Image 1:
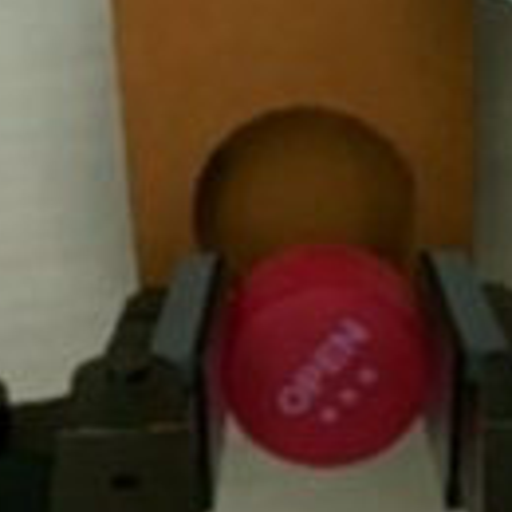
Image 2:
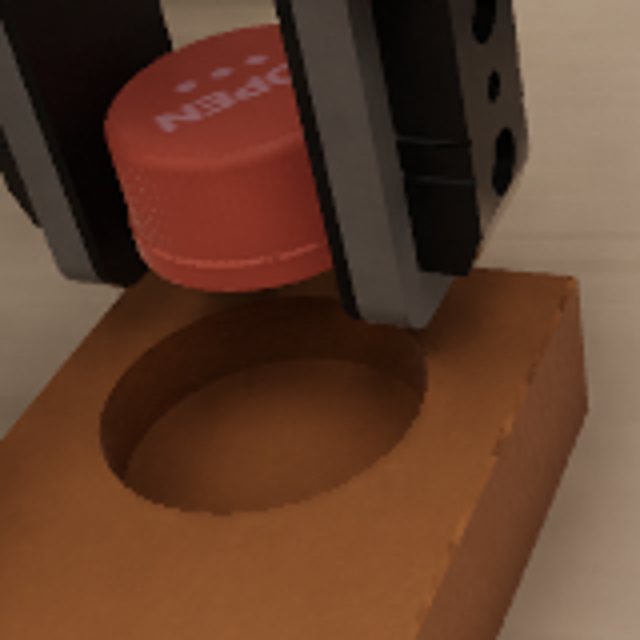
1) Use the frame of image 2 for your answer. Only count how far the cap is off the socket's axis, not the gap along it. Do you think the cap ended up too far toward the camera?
No
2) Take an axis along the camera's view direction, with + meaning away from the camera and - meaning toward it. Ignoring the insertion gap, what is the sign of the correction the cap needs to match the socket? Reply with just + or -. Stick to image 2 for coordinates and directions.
-
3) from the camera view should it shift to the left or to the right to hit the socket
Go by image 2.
to the left
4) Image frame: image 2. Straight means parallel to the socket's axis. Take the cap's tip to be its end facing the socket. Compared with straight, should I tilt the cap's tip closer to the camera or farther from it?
Closer to the camera.
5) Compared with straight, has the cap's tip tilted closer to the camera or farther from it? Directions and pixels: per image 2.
Farther from the camera.
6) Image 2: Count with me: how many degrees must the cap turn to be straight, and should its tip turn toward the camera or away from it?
3 degrees, toward the camera.
